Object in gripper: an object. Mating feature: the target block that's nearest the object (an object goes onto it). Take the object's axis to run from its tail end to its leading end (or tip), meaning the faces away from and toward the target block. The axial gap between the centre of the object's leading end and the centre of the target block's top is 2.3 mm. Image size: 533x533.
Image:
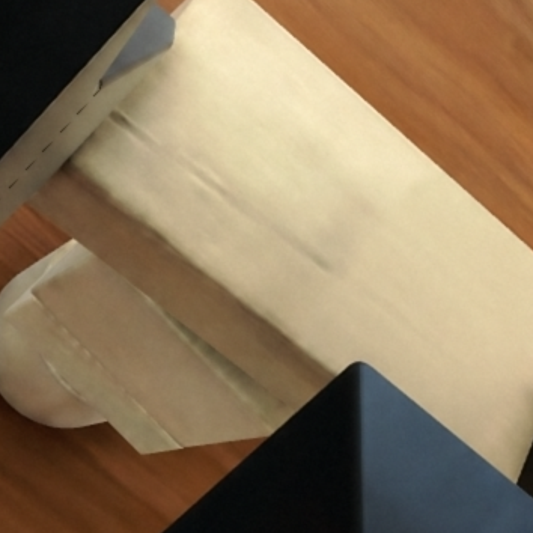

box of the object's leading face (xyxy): [21, 18, 515, 517]
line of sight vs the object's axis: 33°
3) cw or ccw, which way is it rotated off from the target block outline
ccw
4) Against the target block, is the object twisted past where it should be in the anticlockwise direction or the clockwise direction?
anticlockwise
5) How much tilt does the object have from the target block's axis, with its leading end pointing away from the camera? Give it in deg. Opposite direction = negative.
-1
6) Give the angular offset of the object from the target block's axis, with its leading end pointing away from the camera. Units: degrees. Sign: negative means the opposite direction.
-1
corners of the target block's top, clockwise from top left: (256, 89), (414, 262), (282, 440), (98, 251)
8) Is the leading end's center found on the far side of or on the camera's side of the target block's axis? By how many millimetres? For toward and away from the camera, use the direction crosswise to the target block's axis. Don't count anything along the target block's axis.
2 mm to the far side
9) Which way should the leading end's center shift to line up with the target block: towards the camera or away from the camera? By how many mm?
2 mm towards
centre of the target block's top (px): (269, 257)
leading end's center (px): (297, 267)
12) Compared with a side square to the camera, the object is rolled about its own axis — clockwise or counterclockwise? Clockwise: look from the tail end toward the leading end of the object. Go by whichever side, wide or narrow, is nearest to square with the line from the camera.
counterclockwise
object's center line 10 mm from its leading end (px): (342, 249)
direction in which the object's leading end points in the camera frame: [-0.53, 0.28, 0.80]
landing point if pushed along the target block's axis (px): (288, 271)
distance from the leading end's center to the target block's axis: 3 mm
